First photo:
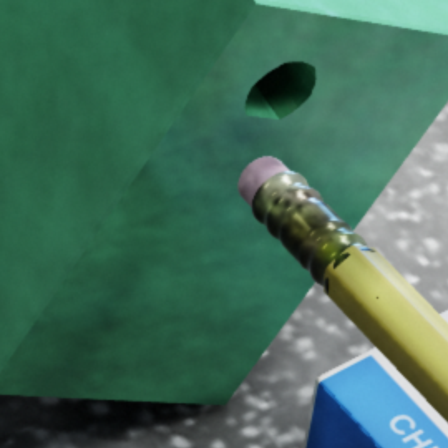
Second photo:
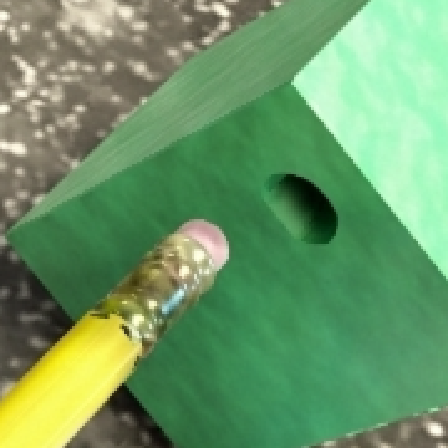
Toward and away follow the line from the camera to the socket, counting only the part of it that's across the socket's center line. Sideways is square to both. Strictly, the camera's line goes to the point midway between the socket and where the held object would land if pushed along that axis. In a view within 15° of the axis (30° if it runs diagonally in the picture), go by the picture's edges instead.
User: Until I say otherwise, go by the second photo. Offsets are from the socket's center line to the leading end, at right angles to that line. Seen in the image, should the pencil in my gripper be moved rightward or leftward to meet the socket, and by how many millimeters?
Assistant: Rightward, 4.9 mm

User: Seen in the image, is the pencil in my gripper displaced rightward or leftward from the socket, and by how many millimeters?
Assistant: Leftward, 4.9 mm

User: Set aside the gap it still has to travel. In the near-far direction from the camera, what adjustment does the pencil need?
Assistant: Move it nearer the camera.

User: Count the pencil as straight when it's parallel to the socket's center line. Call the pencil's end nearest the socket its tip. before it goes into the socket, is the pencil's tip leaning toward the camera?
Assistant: no
